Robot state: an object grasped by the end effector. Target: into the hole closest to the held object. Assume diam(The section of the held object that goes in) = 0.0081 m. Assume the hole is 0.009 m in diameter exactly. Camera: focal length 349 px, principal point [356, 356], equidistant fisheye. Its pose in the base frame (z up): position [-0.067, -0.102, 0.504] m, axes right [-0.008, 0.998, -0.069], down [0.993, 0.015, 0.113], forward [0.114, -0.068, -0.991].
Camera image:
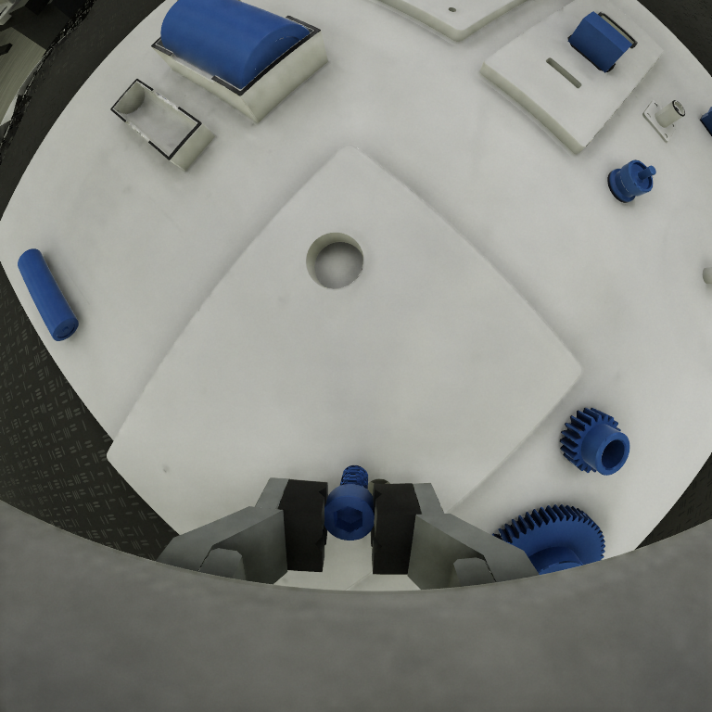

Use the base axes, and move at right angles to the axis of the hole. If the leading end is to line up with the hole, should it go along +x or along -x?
+x

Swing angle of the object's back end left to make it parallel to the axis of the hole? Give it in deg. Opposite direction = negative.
0

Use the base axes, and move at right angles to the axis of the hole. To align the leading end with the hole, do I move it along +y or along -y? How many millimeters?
+y, 8 mm

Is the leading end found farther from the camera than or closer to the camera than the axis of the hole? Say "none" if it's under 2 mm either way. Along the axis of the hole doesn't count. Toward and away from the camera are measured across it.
Closer

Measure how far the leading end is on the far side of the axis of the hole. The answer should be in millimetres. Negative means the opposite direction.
-6

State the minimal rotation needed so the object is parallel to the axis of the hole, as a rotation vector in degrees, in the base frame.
[1, 4, 0]

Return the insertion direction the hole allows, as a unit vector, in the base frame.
[0.00, 0.00, -1.00]

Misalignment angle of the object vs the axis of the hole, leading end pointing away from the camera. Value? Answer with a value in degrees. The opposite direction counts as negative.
+4
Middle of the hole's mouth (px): [379, 491]
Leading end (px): [355, 476]
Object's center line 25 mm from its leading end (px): [349, 513]
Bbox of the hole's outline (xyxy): [365, 479, 393, 503]
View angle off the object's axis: 22°
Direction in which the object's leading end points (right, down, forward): [0.06, -0.04, 1.00]
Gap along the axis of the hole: 1 mm
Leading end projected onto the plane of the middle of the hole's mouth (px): [355, 474]
